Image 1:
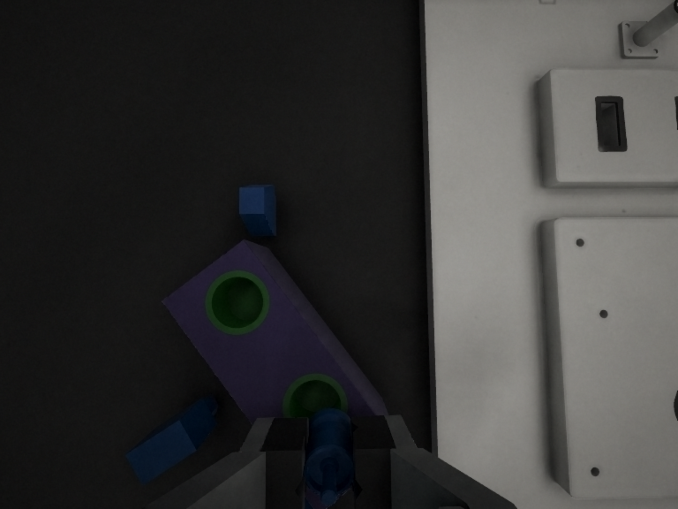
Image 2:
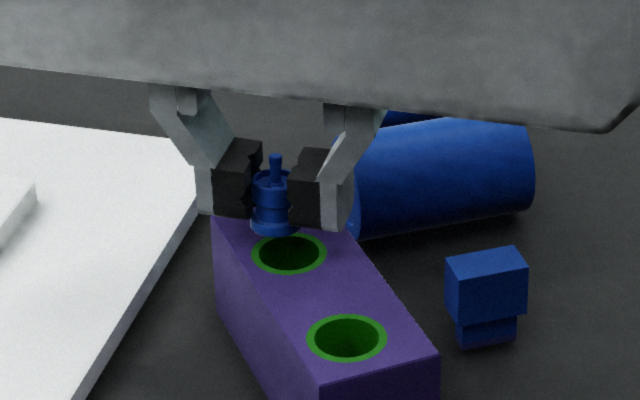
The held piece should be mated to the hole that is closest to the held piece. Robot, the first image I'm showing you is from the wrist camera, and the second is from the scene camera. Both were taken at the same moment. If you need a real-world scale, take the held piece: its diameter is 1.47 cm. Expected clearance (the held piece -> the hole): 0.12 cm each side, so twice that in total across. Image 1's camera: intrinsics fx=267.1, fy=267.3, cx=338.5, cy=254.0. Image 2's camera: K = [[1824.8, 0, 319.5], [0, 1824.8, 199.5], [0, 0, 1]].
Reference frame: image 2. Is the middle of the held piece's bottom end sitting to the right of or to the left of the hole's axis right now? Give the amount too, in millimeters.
left, 3 mm

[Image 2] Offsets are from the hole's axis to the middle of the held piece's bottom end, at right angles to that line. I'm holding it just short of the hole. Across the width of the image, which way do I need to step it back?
To the right.

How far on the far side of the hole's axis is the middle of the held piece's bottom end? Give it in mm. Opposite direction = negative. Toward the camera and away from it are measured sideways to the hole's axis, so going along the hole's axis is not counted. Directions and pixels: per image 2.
6

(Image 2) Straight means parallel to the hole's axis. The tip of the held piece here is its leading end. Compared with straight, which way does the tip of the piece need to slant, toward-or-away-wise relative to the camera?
Away from the camera

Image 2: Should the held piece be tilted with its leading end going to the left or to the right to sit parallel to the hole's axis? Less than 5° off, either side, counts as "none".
none

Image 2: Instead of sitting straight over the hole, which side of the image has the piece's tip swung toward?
Left
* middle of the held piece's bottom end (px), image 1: [330, 430]
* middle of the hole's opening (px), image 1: [315, 406]
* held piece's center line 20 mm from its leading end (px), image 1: [328, 489]
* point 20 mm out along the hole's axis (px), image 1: [309, 446]
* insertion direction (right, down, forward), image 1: [-0.02, 0.06, 1.00]
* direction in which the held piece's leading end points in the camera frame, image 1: [-0.02, -0.03, 1.00]
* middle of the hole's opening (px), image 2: [289, 253]
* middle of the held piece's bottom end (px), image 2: [276, 226]
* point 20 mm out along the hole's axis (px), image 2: [286, 193]
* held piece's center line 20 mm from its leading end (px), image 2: [275, 162]
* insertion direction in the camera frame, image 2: [0.02, 0.84, 0.54]
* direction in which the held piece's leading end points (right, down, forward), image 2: [0.00, 0.89, 0.46]
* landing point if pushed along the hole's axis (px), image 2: [276, 242]
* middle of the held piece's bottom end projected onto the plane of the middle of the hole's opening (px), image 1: [330, 420]
